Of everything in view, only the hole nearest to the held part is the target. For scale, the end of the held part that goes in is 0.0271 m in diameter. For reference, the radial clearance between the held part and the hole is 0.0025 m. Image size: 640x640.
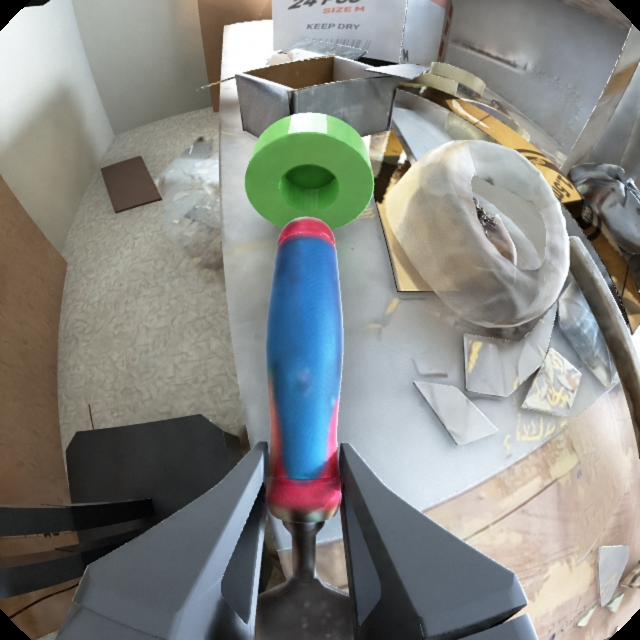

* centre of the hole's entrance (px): [308, 189]
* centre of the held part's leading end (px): [306, 230]
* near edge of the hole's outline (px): [310, 164]
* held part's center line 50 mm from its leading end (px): [304, 330]
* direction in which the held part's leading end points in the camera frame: [0.00, -0.92, 0.40]
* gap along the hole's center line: 29.9 mm
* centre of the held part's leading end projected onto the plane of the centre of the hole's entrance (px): [309, 191]
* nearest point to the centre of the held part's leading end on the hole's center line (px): [306, 227]
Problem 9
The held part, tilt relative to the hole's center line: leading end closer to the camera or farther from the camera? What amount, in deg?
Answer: closer, 4°
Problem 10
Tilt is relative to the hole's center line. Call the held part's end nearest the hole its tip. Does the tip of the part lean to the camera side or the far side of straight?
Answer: It leans to the camera side, by 4°.
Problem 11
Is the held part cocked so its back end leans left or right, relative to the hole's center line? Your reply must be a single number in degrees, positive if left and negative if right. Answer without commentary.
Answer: -1
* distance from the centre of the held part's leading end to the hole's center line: 1.7 mm
